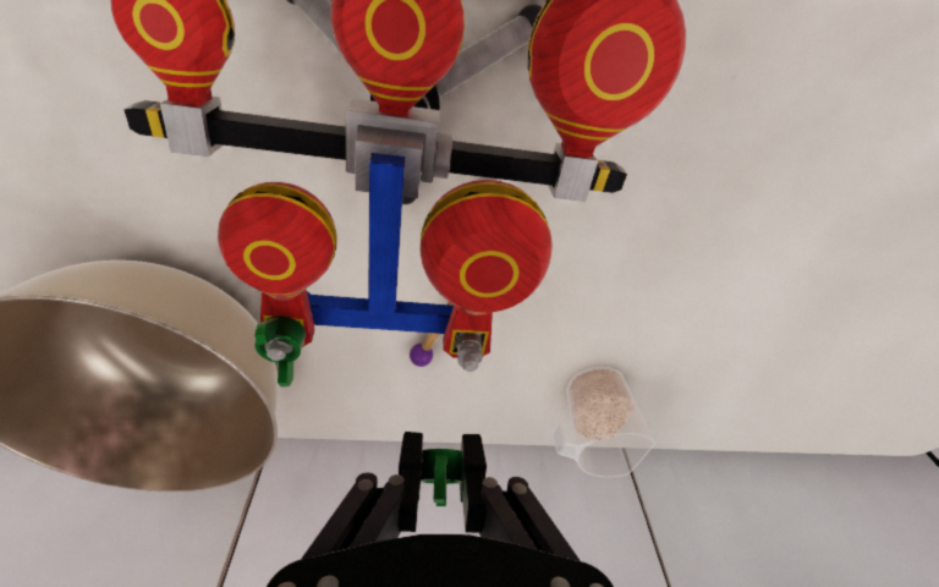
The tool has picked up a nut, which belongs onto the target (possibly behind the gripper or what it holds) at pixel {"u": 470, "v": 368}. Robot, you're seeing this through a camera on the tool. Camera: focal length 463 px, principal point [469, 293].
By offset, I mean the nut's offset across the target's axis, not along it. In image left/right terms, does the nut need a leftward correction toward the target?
No

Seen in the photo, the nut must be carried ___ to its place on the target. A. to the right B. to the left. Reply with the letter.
A

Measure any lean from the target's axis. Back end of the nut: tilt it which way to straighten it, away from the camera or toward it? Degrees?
Toward the camera, 23.8°

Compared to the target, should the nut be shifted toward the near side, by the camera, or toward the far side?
Toward the near side, 13 mm.

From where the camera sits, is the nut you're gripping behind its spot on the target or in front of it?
Behind

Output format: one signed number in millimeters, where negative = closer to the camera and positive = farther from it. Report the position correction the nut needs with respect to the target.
-13
